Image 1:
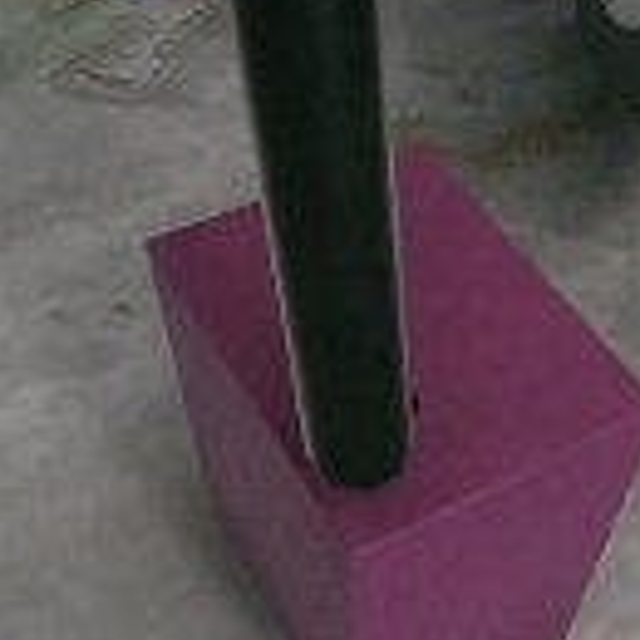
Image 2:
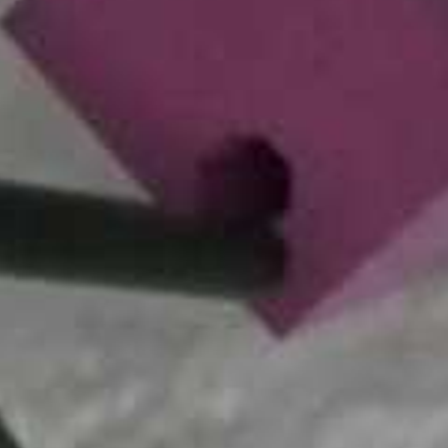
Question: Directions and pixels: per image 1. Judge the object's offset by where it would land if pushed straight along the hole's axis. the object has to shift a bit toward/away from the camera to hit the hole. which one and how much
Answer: away, 7.2 mm
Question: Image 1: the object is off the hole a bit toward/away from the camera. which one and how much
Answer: toward, 7.2 mm
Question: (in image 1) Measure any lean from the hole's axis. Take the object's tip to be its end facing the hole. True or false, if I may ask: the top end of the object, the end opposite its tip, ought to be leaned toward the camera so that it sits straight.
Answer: True
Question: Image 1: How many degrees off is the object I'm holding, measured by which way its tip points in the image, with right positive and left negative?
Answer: 6°
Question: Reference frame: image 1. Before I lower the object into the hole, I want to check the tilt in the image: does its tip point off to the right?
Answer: Yes
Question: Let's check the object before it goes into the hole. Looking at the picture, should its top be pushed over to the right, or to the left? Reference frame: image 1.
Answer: Right
